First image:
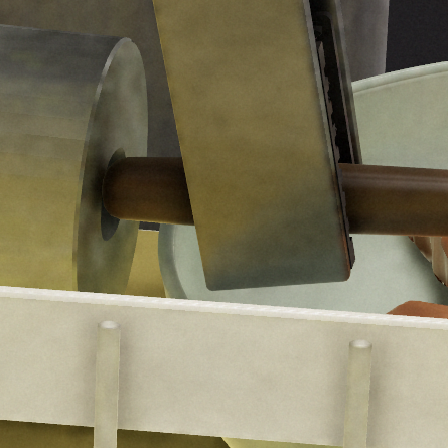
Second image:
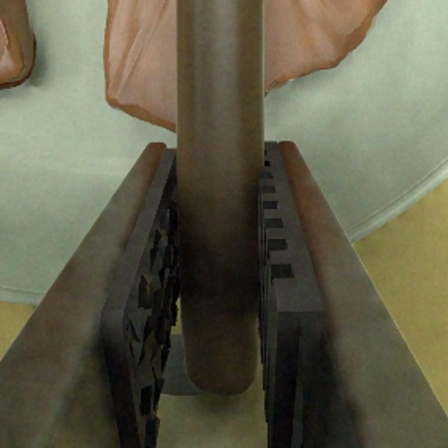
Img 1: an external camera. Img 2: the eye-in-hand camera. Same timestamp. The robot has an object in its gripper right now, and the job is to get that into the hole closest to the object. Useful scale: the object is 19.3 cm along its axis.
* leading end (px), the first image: (105, 187)
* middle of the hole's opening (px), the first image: (113, 194)
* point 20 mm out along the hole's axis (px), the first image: (229, 207)
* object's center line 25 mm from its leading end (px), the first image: (253, 193)
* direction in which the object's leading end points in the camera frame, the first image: [-0.97, -0.04, 0.25]
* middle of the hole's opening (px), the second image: (179, 362)
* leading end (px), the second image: (221, 379)
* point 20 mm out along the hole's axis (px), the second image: (178, 267)
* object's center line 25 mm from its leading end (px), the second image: (220, 258)
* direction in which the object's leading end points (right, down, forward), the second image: [0.00, 0.96, 0.26]
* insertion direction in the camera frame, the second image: [-0.02, 0.98, 0.19]
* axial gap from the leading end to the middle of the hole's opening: 1 mm
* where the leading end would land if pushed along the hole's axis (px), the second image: (221, 381)
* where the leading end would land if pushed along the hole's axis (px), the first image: (102, 187)
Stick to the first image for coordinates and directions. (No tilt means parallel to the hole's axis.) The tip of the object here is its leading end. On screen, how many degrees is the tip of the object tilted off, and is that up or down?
4.5°, down
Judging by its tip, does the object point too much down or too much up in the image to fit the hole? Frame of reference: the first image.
down
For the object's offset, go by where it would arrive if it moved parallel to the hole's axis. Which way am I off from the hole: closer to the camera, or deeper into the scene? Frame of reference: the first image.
Closer to the camera.
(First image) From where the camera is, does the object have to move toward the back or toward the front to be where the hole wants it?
back
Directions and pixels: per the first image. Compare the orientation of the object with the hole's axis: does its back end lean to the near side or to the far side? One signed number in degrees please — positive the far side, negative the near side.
-1.0
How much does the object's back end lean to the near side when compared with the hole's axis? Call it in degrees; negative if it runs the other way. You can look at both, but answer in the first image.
1.0
